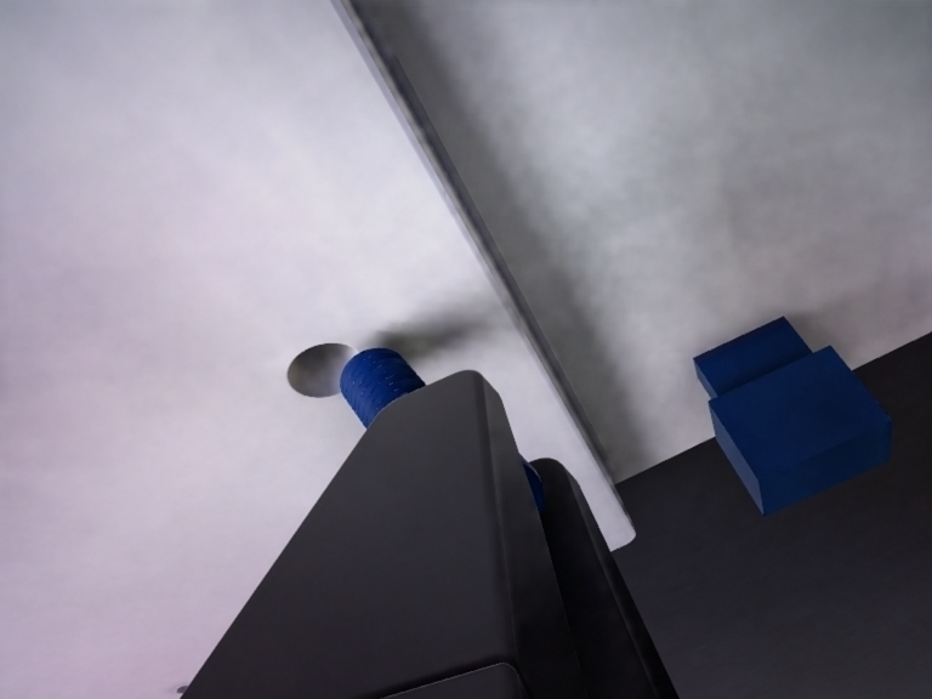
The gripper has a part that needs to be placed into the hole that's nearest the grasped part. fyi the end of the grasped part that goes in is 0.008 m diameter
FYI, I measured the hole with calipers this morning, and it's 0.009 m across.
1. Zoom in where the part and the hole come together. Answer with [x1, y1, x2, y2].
[300, 200, 580, 480]
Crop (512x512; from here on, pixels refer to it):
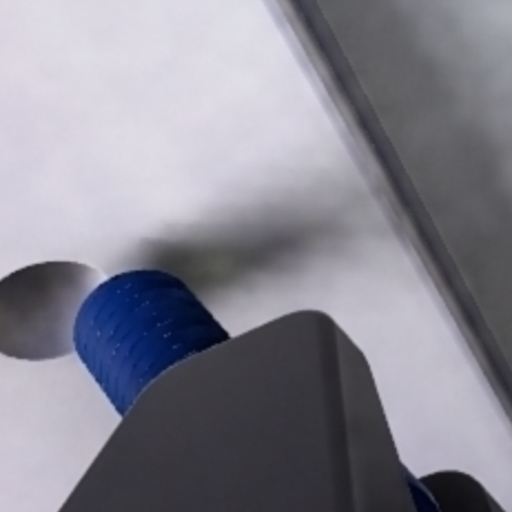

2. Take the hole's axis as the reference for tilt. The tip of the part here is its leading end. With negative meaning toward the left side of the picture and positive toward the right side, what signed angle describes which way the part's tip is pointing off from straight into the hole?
-12°

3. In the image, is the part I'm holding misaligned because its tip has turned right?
No

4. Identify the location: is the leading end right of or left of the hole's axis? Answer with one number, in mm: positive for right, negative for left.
5.1

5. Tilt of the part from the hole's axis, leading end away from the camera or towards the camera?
away

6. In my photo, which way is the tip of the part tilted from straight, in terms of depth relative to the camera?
Away from the camera

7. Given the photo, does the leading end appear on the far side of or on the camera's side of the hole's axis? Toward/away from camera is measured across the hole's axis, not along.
camera's side

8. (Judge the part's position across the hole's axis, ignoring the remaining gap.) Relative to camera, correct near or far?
Far

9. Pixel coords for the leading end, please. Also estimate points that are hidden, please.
(132,321)

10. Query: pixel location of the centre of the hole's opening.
(48,313)

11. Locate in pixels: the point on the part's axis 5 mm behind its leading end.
(162,358)

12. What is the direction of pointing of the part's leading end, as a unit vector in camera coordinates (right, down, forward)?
[-0.45, -0.43, 0.79]

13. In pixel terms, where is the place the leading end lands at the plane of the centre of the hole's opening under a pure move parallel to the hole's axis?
(121,281)

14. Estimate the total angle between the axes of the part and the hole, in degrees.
19
